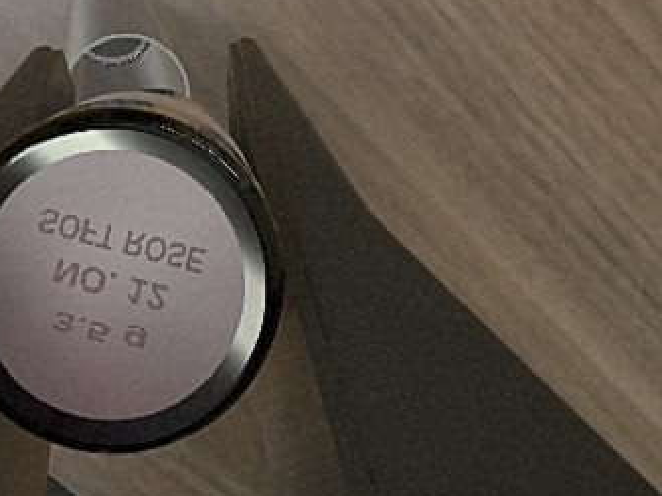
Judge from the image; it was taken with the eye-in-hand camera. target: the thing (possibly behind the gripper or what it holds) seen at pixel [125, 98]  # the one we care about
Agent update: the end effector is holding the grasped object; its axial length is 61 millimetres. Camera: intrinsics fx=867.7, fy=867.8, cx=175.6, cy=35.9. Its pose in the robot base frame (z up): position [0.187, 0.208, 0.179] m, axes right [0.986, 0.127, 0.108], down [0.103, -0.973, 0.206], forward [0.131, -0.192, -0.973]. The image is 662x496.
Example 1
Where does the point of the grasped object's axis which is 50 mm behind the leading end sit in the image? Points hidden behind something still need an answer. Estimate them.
[125, 241]
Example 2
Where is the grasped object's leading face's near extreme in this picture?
[143, 89]
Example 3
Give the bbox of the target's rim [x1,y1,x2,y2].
[64, 38, 186, 156]
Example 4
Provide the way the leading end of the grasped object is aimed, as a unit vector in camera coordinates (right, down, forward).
[0.02, 0.02, 1.00]
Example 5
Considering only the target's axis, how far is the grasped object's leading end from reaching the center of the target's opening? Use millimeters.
21 mm
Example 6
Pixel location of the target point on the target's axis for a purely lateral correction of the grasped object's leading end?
[134, 144]
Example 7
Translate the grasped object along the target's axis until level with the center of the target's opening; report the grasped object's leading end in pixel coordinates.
[143, 105]
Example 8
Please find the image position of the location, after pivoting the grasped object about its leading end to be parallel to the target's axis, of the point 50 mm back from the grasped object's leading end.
[220, 405]
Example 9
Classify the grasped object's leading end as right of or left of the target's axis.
right
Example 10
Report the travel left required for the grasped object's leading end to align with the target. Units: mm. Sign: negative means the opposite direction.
2
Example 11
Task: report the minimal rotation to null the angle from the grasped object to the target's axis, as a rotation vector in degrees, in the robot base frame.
[12, 9, 0]
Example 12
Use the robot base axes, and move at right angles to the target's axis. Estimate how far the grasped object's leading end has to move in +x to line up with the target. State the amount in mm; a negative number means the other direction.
-3
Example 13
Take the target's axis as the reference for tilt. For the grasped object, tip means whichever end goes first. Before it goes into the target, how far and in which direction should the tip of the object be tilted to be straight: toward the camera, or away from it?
14° toward the camera
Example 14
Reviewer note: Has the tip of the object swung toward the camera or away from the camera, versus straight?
The tip has swung 14° away from the camera.
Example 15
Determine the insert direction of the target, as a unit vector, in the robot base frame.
[0.00, 0.00, -1.00]
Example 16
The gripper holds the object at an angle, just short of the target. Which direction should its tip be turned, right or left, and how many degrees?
Left, 4 degrees
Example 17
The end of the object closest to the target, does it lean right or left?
It leans right.
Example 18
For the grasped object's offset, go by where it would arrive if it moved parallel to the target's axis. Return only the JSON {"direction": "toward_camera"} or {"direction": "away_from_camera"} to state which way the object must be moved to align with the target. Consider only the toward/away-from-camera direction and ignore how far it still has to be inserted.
{"direction": "toward_camera"}
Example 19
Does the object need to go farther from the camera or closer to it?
Closer to the camera, by 2 mm.
